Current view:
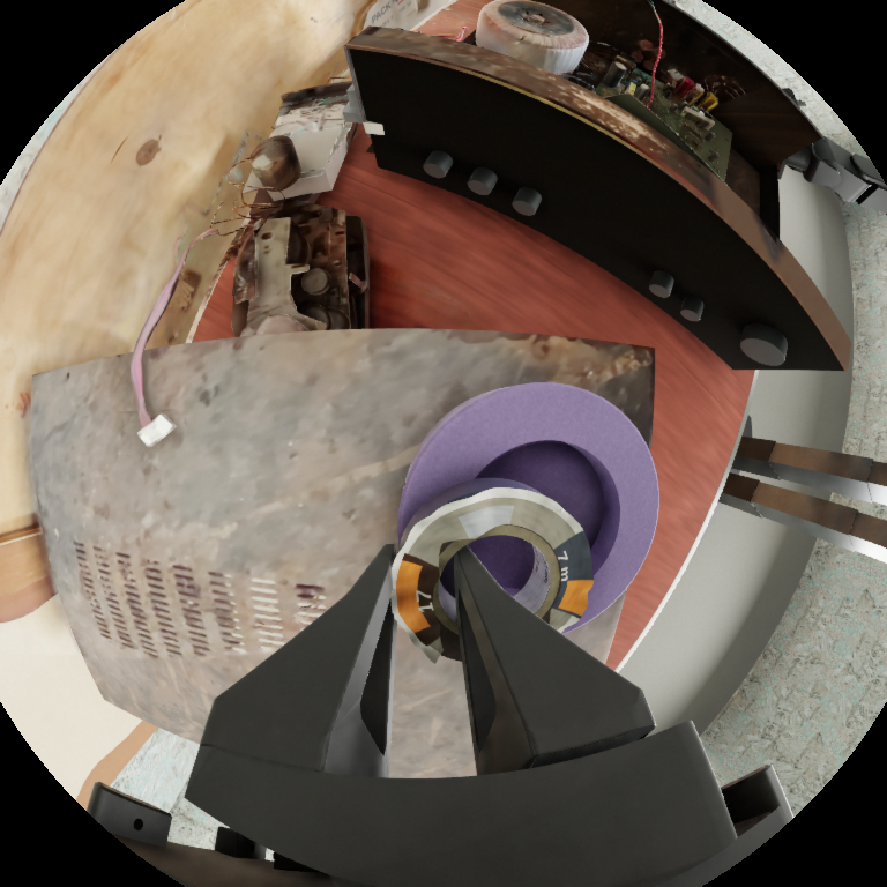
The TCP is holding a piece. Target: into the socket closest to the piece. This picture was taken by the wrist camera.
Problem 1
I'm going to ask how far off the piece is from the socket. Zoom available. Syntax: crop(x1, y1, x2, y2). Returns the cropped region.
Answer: crop(250, 320, 690, 760)
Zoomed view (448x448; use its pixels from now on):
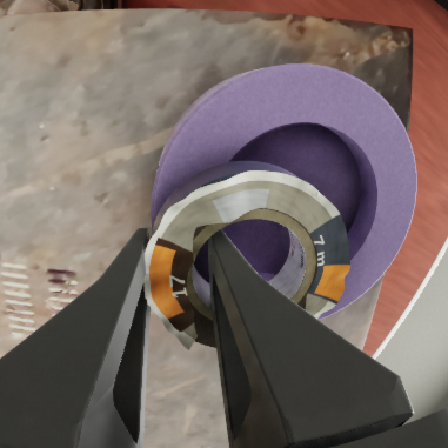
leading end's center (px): [241, 248]
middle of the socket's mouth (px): [299, 213]
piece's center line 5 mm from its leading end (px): [243, 254]
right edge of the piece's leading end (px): [325, 242]
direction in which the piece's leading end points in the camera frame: [-0.04, -0.09, 1.00]
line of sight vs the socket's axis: 28 degrees
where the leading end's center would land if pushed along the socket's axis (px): [240, 244]
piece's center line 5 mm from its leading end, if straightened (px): [244, 255]
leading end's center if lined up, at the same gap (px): [302, 215]
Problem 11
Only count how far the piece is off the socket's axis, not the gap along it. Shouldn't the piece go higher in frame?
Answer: Yes
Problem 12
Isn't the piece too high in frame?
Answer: No
